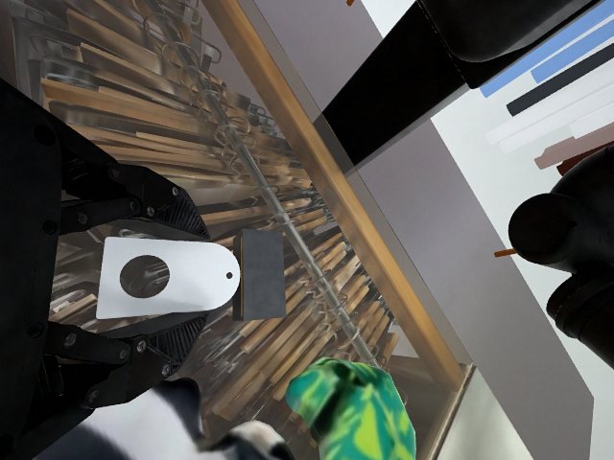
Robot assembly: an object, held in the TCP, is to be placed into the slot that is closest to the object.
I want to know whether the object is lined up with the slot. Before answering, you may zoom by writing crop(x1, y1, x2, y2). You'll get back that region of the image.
crop(20, 220, 260, 460)
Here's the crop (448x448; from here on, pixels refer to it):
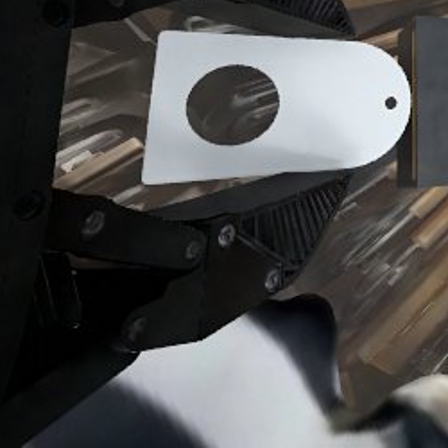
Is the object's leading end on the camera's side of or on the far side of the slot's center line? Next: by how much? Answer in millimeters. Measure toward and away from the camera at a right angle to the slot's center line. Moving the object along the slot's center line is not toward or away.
Can't tell exactly from this view: somewhere between 7.0 mm to the camera's side and 4.0 mm to the far side. A closer look or another angle would help.
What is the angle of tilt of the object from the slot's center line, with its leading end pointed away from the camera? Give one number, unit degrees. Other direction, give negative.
+4
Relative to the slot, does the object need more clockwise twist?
No.
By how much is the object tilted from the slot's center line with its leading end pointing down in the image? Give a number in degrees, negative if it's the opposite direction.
0
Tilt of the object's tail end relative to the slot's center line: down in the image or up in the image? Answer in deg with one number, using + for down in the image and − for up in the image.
0
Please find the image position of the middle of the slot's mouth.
[413, 102]
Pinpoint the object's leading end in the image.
[410, 102]
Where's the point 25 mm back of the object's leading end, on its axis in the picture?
[350, 103]
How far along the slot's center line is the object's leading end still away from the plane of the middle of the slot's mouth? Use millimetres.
2.4 mm
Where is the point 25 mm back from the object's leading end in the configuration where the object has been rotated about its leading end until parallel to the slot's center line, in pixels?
[349, 103]
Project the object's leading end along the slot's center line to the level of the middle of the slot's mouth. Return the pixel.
[416, 102]
